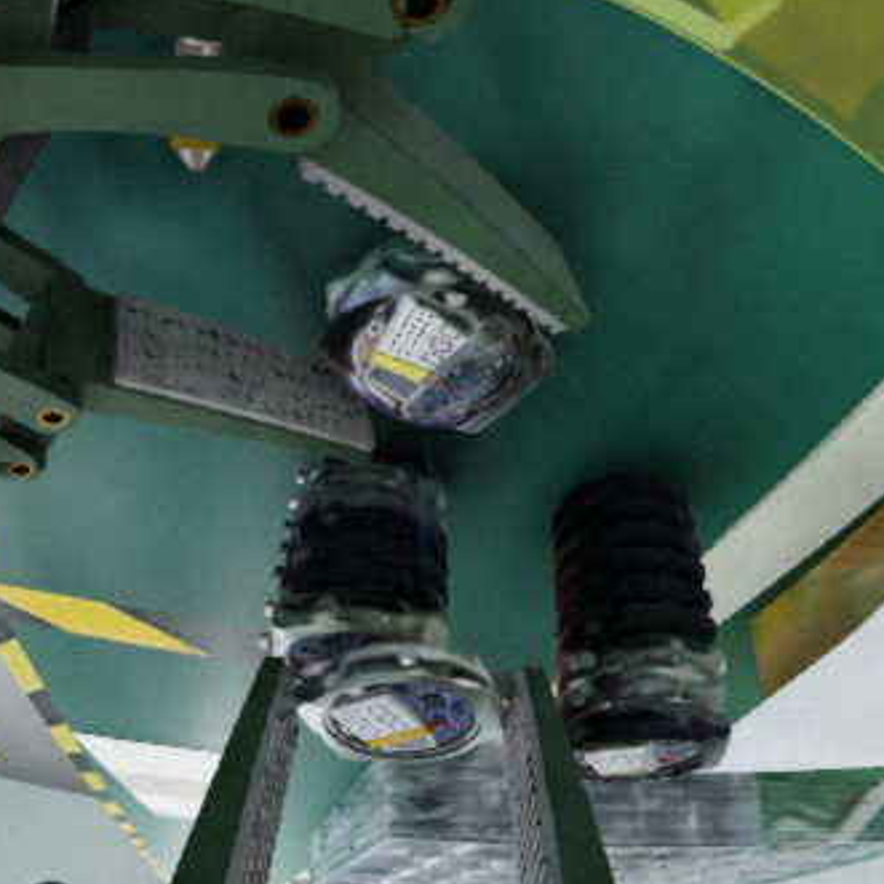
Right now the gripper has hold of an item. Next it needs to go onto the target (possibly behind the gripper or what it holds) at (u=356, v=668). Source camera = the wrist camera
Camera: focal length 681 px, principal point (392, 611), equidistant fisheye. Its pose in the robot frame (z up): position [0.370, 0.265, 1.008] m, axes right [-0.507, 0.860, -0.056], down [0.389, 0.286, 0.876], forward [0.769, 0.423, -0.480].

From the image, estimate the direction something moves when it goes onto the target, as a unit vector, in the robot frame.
[0.00, 0.00, -1.00]
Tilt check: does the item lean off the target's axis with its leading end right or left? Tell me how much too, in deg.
left, 0.5 deg
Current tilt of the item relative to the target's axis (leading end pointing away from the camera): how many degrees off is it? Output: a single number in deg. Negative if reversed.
+9.8
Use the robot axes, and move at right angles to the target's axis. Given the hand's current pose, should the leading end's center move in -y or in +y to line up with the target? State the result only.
-y
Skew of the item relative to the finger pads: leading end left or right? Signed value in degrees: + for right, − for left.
-0.1
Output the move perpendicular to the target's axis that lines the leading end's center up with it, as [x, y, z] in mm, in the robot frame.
[5.9, -10.4, 0.0]
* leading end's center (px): (403, 691)
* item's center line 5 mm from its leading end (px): (402, 709)
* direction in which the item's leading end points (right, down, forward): [0.04, -0.78, 0.62]
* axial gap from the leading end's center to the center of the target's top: 5.5 mm
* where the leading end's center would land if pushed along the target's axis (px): (404, 670)
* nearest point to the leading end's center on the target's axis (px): (354, 688)
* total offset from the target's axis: 11.9 mm
